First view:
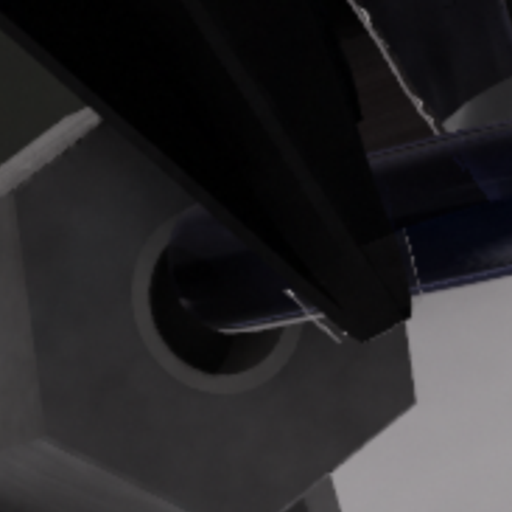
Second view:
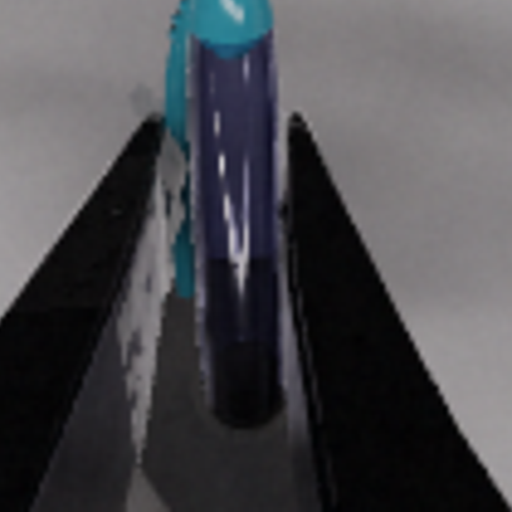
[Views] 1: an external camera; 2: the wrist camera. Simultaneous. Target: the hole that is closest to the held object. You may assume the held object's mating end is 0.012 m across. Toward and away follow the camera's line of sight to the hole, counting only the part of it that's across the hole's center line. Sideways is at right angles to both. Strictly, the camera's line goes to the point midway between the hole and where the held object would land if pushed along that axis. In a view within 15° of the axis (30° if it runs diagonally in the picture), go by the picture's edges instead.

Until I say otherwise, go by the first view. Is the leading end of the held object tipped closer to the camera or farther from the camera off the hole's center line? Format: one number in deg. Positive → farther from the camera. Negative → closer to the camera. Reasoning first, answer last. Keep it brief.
If it were straight, the held object would be seen about 26° from end-on
It's seen about 28° from end-on
Its rear end leans 28 - 26 = 2° farther from the camera, so its leading end points closer to the camera
Final answer: -2
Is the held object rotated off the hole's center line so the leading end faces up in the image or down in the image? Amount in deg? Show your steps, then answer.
Leading end at [230, 262]
30 mm back along its center line: [405, 222]
If it were straight, that would be at [389, 201]
The difference has a component of 24.5 px down in the image
At about 12.92 px/mm, that's 24.5 / 12.92 = 1.9 mm
Its rear end leans asin(1.9 / 30) = 4° that way, so its leading end points up in the image
Final answer: 4° up
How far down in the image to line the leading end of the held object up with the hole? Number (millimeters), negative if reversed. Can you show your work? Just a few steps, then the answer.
Leading end at [230, 262], hole at [218, 299]
Gap along the axis ≈ 4.1 mm
Pushed straight in, it lands at [210, 269]
Its miss has a component of 30.8 px up in the image
Scale that way ≈ 11.96 px/mm
Offset = 30.8 / 11.96 = 2.6 mm
Final answer: 2.6
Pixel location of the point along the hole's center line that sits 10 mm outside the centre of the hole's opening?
[268, 281]
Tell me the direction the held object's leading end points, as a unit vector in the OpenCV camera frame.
[-0.50, 0.03, 0.86]
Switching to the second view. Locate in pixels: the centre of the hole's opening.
[246, 382]
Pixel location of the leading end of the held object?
[243, 379]
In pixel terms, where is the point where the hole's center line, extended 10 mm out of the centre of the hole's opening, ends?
[246, 331]
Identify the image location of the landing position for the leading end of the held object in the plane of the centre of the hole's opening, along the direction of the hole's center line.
[243, 400]
